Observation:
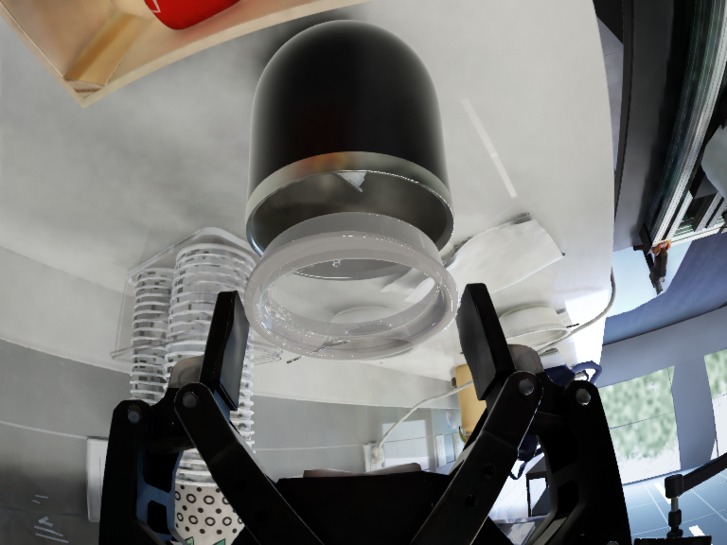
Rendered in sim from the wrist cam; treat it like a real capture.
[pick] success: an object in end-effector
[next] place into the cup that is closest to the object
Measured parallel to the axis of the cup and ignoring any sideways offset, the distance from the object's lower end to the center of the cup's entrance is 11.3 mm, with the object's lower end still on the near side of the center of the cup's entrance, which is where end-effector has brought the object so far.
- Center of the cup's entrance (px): (350, 238)
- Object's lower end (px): (351, 278)
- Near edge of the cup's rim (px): (347, 173)
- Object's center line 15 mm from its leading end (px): (353, 311)
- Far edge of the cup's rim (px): (352, 279)
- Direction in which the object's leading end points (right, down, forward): [-0.06, -0.79, 0.61]
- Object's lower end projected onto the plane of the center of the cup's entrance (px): (350, 253)
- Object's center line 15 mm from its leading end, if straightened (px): (353, 315)
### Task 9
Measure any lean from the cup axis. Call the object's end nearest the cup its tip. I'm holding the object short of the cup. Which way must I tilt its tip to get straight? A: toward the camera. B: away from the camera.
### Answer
A
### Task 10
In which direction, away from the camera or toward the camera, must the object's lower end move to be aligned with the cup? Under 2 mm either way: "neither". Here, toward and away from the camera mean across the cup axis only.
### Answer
Toward
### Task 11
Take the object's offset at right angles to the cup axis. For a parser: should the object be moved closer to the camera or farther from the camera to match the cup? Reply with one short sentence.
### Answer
It should be moved closer to the camera.
